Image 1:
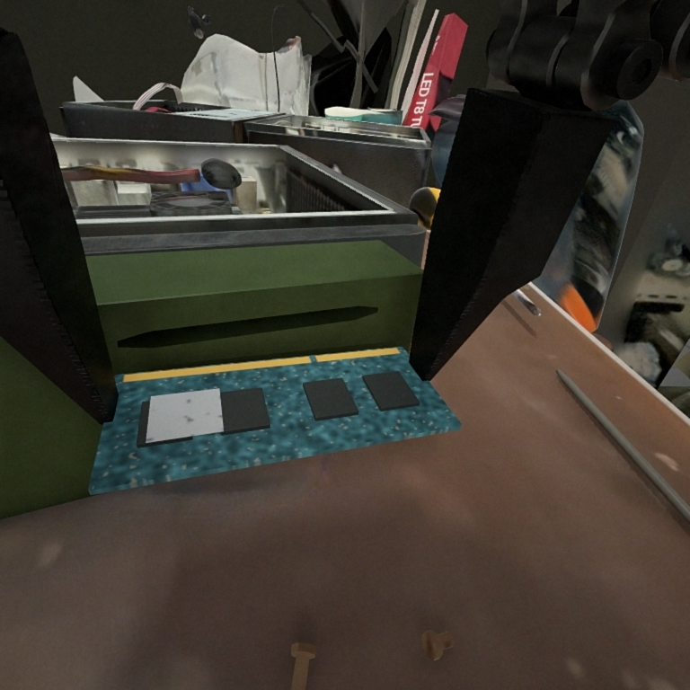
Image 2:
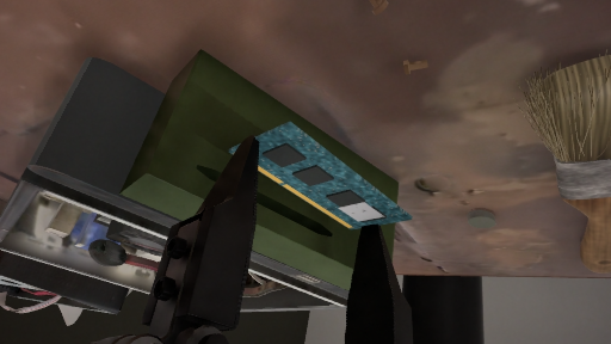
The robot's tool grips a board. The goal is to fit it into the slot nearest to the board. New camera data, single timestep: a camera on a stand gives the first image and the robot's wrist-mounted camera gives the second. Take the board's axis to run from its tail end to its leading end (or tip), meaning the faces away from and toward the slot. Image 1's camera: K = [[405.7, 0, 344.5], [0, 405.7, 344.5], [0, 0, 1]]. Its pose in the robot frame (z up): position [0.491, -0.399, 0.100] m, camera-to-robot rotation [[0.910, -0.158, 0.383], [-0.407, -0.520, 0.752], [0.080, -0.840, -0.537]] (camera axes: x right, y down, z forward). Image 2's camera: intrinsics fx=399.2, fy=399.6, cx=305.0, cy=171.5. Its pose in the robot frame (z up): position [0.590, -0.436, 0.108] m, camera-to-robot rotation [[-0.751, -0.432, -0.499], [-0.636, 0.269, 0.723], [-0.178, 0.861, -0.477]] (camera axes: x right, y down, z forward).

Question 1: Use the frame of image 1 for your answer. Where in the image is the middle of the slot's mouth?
[263, 325]

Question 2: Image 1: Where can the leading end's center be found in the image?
[274, 360]

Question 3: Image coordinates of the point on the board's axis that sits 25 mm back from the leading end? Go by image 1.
[296, 435]

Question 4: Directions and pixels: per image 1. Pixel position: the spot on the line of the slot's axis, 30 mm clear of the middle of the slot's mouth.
[300, 393]

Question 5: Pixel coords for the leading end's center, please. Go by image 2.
[297, 194]

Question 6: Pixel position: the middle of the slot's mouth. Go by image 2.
[271, 204]

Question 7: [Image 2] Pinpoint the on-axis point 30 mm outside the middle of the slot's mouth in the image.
[320, 186]

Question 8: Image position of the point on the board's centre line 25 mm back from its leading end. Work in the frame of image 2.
[348, 180]

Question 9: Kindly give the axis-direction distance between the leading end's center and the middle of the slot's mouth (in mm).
14.8 mm

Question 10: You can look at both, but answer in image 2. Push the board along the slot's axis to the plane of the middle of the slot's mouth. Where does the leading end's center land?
[274, 202]

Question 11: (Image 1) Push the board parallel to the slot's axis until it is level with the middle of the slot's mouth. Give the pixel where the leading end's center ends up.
[258, 330]

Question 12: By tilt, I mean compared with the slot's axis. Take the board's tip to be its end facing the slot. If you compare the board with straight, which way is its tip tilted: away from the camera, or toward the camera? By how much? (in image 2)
Toward the camera, 5 degrees

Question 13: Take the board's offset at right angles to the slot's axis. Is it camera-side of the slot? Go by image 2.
No.

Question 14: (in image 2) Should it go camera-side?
Yes.

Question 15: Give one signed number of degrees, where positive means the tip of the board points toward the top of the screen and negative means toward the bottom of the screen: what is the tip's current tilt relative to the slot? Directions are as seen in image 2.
4

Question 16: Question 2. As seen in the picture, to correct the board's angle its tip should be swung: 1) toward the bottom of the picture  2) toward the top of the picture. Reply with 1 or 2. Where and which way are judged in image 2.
1
